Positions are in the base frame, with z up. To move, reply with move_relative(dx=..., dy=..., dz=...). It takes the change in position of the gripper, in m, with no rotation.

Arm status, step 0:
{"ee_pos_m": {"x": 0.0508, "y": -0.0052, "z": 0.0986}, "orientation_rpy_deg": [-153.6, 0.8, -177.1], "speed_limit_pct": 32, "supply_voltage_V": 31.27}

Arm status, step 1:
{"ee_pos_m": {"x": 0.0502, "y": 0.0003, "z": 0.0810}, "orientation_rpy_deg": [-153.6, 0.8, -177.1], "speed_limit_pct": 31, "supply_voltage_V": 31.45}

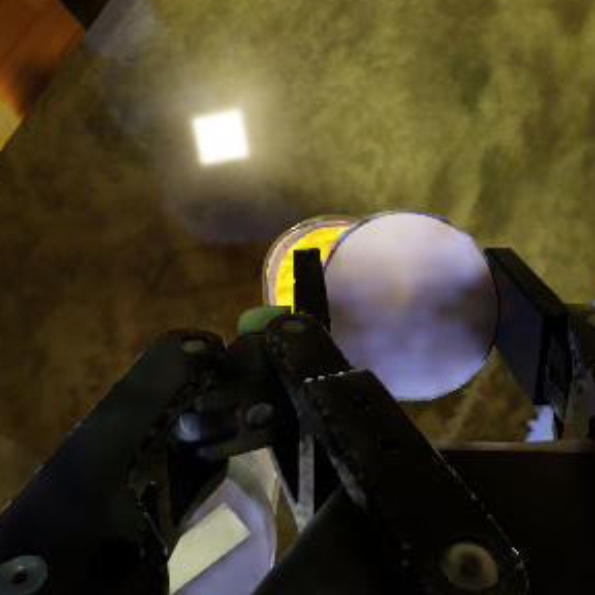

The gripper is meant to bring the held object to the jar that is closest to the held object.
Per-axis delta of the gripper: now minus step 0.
{"x": -0.0006, "y": 0.0055, "z": -0.0176}

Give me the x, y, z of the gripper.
{"x": 0.0502, "y": 0.0003, "z": 0.0810}
